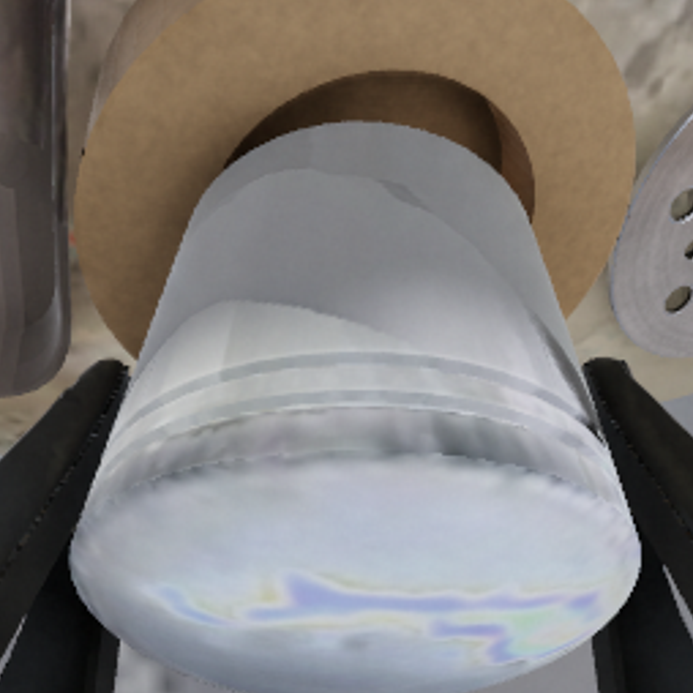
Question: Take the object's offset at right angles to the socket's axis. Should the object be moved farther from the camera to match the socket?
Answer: No

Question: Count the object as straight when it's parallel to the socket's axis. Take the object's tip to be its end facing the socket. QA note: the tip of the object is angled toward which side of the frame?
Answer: Right

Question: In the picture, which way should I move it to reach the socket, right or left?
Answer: right

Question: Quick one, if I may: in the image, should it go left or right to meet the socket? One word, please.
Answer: right

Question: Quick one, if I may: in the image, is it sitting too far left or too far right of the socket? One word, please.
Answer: left
